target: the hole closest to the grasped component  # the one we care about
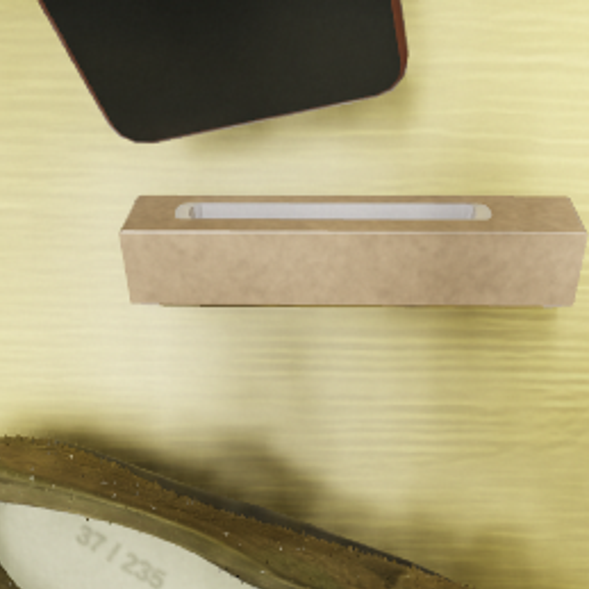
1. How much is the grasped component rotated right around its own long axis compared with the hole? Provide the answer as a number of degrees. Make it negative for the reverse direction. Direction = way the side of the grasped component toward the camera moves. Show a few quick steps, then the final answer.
Across its leading end, its midline runs from [137, 139] to [395, 85]
Matched to the hole, that would run from [137, 138] to [395, 85]
So it's rolled about 0°
So: 0
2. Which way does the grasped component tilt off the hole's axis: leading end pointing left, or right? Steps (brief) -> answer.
Leading end at [262, 112]
20 mm back along its center line: [237, 41]
If it were straight, that would be at [258, 21]
The difference has a component of 19.9 px left
At about 4.42 px/mm, that's 19.9 / 4.42 = 4.5 mm
Its rear end leans asin(4.5 / 20) = 13° that way, so its leading end points right
So: Right
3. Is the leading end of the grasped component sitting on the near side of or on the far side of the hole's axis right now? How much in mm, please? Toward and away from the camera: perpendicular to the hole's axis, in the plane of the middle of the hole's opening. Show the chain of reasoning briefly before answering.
Leading end at [262, 112], hole at [332, 211]
Gap along the axis ≈ 23.8 mm
Pushed straight in, it lands at [267, 208]
Its miss has a component of 4.4 px to the far side
Scale that way ≈ 1.53 px/mm
Offset = 4.4 / 1.53 = 2.9 mm
So: 2.9 mm to the far side
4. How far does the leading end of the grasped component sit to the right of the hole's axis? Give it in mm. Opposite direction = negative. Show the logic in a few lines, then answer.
Leading end at [262, 112], hole at [332, 211]
Gap along the axis ≈ 23.8 mm
Pushed straight in, it lands at [267, 208]
Its miss has a component of 64.7 px left
Scale that way ≈ 3.82 px/mm
Offset = 64.7 / 3.82 = 16.9 mm
So: -16.9
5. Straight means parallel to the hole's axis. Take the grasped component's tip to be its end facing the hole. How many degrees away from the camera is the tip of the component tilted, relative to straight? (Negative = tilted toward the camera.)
25°
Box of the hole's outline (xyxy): [186, 203, 478, 218]
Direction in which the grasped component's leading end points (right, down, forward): [0.22, 0.39, 0.89]
